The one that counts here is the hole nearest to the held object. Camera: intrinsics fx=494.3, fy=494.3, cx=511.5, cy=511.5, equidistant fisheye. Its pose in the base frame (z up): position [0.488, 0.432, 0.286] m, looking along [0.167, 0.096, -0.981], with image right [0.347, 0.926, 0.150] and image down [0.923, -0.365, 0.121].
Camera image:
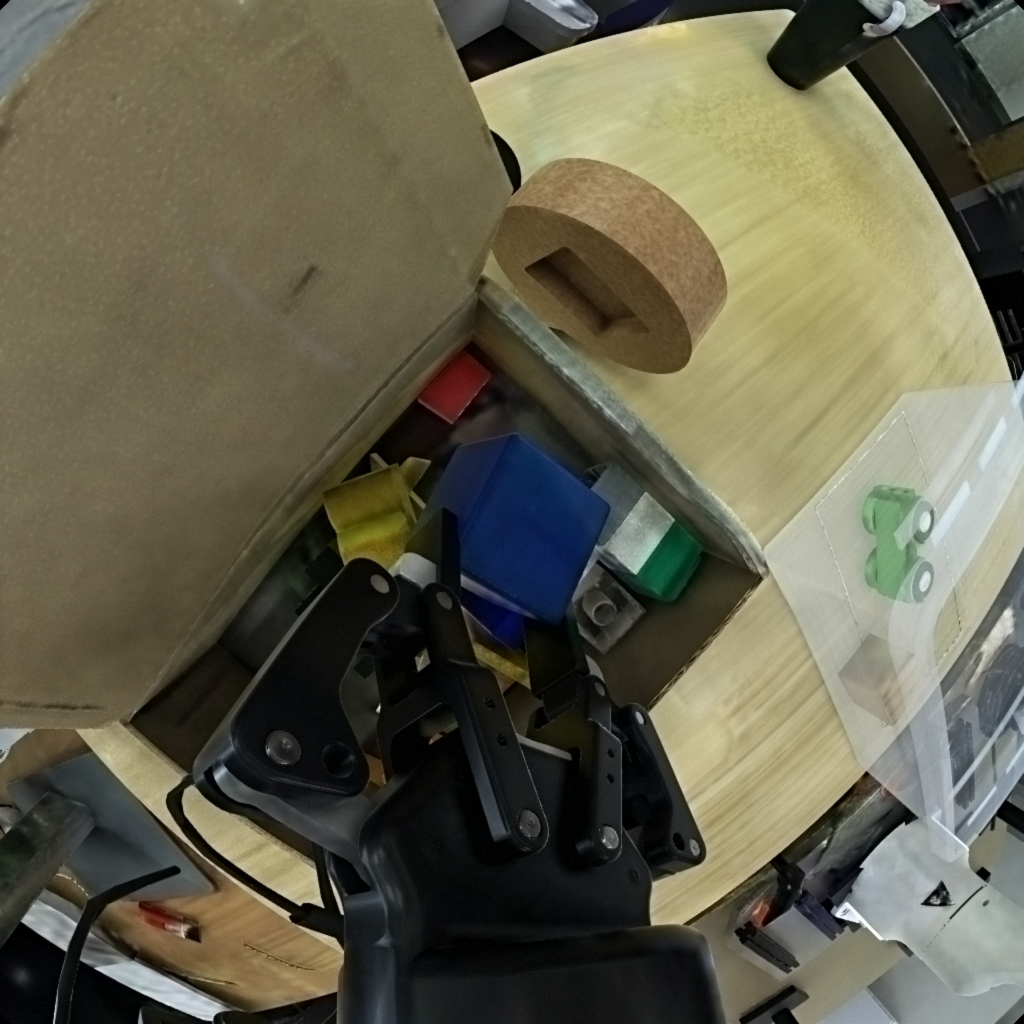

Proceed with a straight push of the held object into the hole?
Not yet. Tilt the held object's rear end 8° left and 15° away from the camera, pivoting on its leading end. Shift the held object 0.026 m left and 0.013 m away from the camera. Then push it straight in.
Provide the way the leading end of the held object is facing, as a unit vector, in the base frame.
[-0.61, 0.75, -0.27]
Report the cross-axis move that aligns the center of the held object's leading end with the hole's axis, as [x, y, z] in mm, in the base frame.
[-20.7, -13.4, -16.0]
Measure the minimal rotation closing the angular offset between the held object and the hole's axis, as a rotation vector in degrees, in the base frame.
[13, 9, -6]
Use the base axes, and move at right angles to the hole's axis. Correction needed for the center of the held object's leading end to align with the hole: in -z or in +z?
-z
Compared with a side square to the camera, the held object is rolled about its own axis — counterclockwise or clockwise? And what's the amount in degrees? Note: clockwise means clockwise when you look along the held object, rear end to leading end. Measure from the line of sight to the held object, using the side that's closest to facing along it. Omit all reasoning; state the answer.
clockwise, 28°
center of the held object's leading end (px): (533, 472)
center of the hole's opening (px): (584, 297)
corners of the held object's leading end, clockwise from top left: (458, 443), (516, 428), (614, 505), (545, 504)
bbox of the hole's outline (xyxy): [522, 245, 652, 338]
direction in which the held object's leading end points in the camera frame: [0.44, -0.86, 0.24]
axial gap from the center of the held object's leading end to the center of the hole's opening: 0.076 m
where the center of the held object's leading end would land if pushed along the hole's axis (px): (642, 324)
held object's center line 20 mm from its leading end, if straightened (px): (502, 515)
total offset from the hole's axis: 0.029 m
